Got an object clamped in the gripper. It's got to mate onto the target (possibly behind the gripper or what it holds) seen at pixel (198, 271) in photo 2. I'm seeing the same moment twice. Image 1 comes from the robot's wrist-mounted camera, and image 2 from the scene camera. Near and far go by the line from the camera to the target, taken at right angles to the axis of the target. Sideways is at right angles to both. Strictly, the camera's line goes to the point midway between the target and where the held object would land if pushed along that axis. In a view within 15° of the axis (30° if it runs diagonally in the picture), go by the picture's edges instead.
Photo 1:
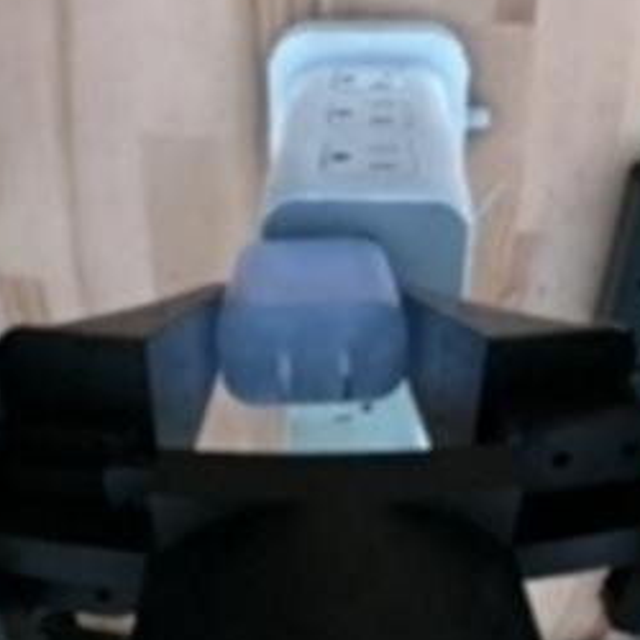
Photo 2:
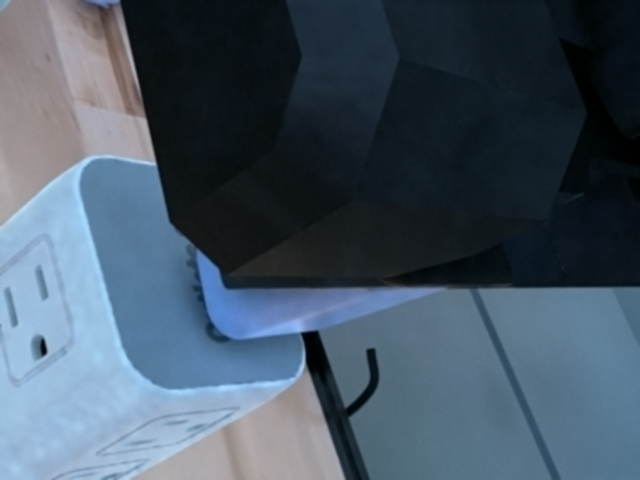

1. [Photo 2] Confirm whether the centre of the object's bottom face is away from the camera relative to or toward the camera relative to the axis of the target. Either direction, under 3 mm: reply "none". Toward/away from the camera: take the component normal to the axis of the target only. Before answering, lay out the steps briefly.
Photo 2: leading end at (268, 280), target at (198, 271)
Photo 1: leading end at (309, 284), target at (363, 287)
Let g be the gap along the axis, d the offset away from photo 2's camera, and s the offset downward in photo 2
s ≈ 11.2 mm
In photo 2 it looks 12.3 mm out along the axis: 0.77 g + 0.64 d - 0.02 s = 12.3
In photo 1 it looks -14.8 mm across the axis (right is positive): -0.91 d - 0.42 s = -14.8
Solving: g = 7.0 mm, d = 11.1 mm
Answer: Away

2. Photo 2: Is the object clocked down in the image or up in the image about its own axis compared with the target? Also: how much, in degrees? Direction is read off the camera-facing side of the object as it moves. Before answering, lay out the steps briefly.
Across its leading end, its midline runs from (257, 228) to (280, 334)
Matched to the target, that would run from (258, 228) to (278, 334)
So it's rolled about 2° down in the image
Answer: Down, 2 degrees

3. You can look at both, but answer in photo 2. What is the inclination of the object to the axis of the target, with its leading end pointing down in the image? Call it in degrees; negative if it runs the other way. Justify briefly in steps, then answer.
Leading end at (268, 280)
10 mm back along its center line: (296, 269)
If it were straight, that would be at (297, 262)
The difference has a component of 5.6 px down in the image
At about 4.24 px/mm, that's 5.6 / 4.24 = 1.3 mm
Its back end leans asin(1.3 / 10) = 7° that way, so its leading end points up in the image
Answer: -7

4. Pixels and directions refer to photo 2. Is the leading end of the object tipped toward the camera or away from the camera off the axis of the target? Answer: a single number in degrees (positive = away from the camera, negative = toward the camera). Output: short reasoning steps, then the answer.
If it were straight, the object would be seen about 54° from end-on
It's seen about 45° from end-on
Its back end leans 54 - 45 = 9° toward the camera, so its leading end points away from the camera
Answer: 9

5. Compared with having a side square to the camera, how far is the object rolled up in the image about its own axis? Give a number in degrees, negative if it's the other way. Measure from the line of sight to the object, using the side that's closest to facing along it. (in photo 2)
13
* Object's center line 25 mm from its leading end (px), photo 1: (311, 322)
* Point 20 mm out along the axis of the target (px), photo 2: (255, 231)
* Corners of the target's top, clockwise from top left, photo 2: (61, 144), (248, 177), (320, 382), (130, 400)
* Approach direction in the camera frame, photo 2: [-0.71, 0.47, 0.53]
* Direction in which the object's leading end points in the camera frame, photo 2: [-0.69, 0.29, 0.66]
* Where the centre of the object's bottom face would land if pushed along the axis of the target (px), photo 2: (249, 293)
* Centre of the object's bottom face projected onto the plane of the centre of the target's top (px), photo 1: (311, 270)

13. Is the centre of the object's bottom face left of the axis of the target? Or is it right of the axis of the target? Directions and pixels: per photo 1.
Left

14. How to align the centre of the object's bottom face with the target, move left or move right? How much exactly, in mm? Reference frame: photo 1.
Right, 15.1 mm
